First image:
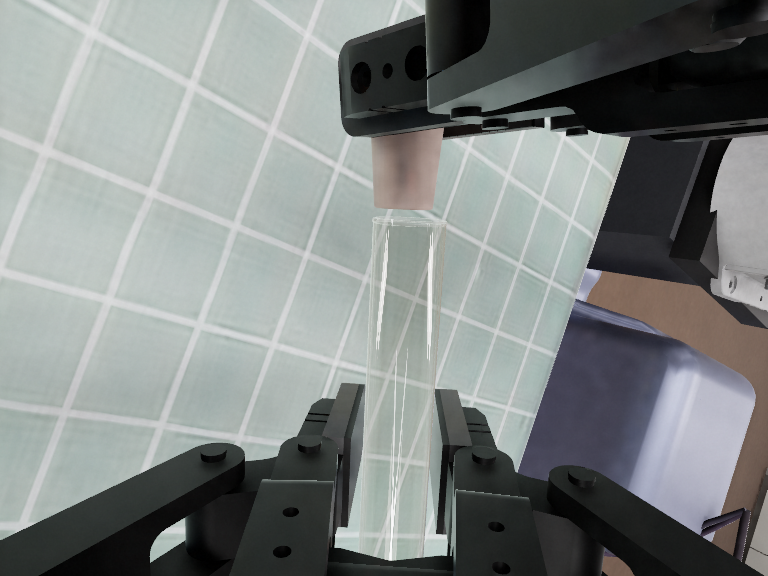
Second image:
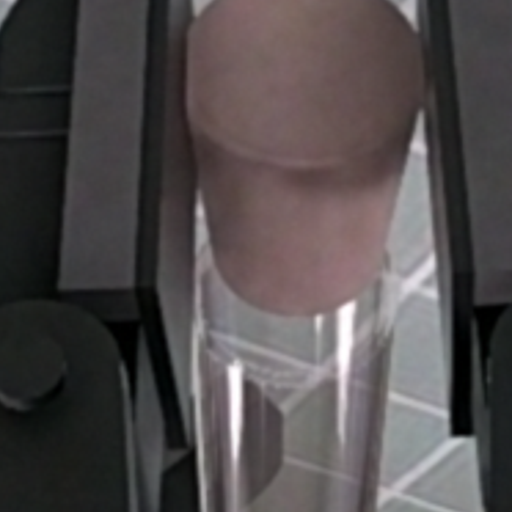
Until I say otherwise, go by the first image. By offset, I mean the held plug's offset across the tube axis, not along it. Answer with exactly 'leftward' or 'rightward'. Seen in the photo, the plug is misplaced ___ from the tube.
leftward
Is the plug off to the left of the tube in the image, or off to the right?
It's off to the left.
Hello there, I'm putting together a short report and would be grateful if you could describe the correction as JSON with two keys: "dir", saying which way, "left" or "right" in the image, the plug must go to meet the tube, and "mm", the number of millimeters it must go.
{"dir": "right", "mm": 1.8}
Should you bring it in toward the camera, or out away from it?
In toward the camera
